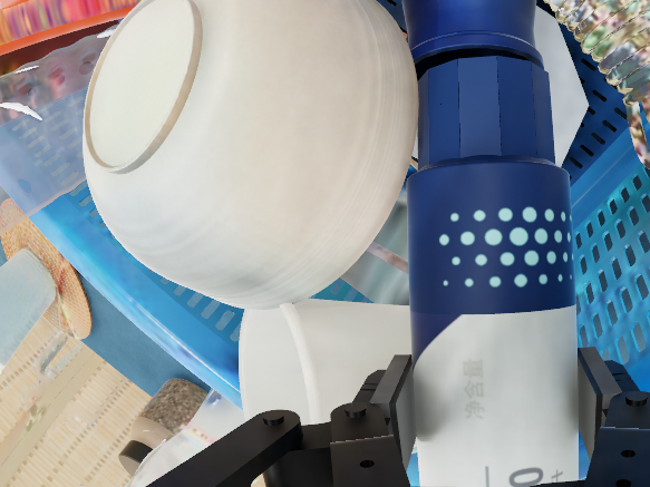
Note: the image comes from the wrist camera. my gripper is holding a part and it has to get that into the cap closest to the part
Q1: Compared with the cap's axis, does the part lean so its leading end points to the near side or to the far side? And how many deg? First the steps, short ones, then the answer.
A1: If it were straight, the part would be seen about 67° from end-on
It's seen about 68° from end-on
Its back end leans 68 - 67 = 1° to the far side, so its leading end points to the near side
So: Near side, 1°
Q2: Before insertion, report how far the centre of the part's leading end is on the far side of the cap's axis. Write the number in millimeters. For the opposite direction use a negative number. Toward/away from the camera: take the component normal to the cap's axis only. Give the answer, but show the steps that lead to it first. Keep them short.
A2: Leading end at (483, 82), cap at (472, 76)
Gap along the axis ≈ 5.3 mm
Pushed straight in, it lands at (483, 67)
Its miss has a component of 8.9 px to the near side
Scale that way ≈ 1.23 px/mm
Offset = 8.9 / 1.23 = 7.2 mm
So: -7.2
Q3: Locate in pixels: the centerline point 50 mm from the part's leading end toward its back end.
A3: (490, 242)
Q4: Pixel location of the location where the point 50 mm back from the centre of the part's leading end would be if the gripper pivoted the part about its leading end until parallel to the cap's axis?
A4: (491, 242)
